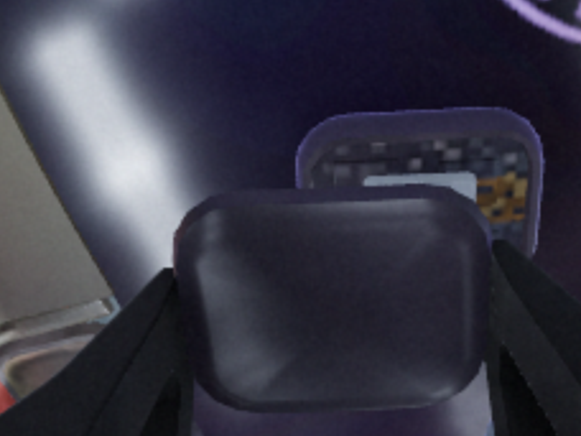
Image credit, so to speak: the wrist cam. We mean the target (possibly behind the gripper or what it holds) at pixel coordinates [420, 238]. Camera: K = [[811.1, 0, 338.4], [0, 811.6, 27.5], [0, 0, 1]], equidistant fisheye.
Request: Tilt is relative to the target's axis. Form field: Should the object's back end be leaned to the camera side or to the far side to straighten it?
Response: The back end should be leaned 6° to the far side.
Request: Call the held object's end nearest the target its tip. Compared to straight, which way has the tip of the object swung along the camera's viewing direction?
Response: Away from the camera
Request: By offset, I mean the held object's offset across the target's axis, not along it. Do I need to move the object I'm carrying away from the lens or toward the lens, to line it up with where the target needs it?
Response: I need to move it away from the lens.
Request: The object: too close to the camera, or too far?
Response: Too close
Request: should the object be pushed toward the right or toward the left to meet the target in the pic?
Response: toward the right
